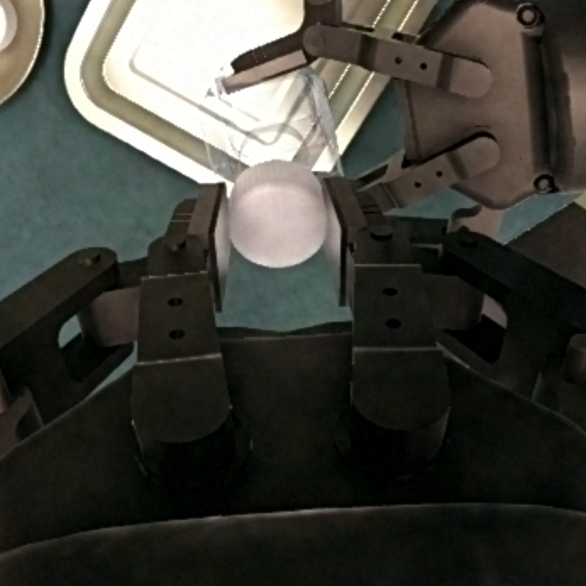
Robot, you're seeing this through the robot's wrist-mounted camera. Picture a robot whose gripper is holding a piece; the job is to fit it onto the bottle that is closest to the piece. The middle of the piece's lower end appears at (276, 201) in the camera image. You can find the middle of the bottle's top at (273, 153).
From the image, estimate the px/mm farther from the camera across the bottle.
2.8
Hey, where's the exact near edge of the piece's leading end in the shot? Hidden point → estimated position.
(272, 158)
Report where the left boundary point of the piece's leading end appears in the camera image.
(229, 205)
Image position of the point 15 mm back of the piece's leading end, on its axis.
(278, 227)
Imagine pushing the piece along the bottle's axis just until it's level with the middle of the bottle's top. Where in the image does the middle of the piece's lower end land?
(274, 175)
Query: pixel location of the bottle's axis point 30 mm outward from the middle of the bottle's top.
(276, 180)
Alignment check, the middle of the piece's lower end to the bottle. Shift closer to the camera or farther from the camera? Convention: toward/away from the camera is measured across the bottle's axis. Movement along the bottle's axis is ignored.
Closer
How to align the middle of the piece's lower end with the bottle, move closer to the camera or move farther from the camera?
Closer
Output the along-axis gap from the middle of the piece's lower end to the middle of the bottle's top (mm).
25.7 mm
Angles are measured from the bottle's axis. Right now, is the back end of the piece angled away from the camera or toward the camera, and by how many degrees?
Away from the camera, 9 degrees
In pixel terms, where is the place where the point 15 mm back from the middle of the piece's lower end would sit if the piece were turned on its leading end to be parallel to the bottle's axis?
(278, 220)
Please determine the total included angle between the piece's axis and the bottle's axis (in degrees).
9°
